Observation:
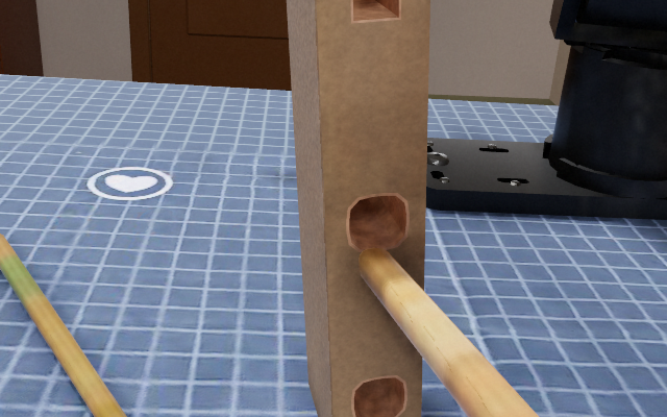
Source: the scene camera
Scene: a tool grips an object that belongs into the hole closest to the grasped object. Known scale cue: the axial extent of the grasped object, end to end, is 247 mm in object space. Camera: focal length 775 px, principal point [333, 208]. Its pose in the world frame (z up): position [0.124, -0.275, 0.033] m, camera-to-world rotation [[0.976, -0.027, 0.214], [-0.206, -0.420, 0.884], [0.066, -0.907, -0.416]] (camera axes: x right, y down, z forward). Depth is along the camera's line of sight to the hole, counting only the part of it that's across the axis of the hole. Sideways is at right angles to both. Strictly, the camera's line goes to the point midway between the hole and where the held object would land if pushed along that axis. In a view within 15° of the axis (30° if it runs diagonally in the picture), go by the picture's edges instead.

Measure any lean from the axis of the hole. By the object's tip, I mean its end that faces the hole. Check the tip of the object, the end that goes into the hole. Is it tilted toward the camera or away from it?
Away from it
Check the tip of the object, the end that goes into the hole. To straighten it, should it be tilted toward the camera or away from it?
Toward the camera
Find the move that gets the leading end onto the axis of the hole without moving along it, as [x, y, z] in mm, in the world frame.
[1.4, 0.0, 7.9]
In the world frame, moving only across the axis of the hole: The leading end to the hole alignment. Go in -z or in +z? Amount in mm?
+z, 7.9 mm
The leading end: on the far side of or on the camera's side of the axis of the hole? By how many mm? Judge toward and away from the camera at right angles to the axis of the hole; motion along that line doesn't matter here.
Far side, 6.1 mm
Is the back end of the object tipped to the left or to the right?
right
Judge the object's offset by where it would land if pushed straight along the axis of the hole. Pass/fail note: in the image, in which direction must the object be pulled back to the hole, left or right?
Right
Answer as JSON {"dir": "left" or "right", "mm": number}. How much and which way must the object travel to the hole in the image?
{"dir": "right", "mm": 5.2}
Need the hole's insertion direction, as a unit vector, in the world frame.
[0.00, 1.00, 0.00]
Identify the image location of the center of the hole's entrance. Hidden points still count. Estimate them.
[378, 223]
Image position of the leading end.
[370, 259]
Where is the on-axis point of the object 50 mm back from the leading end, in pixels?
[458, 365]
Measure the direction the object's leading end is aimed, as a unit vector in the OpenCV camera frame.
[-0.23, -0.27, 0.93]
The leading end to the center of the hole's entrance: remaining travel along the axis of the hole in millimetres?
1.9 mm
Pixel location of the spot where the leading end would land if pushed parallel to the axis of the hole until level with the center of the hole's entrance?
[368, 255]
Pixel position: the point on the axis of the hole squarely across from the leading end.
[380, 226]
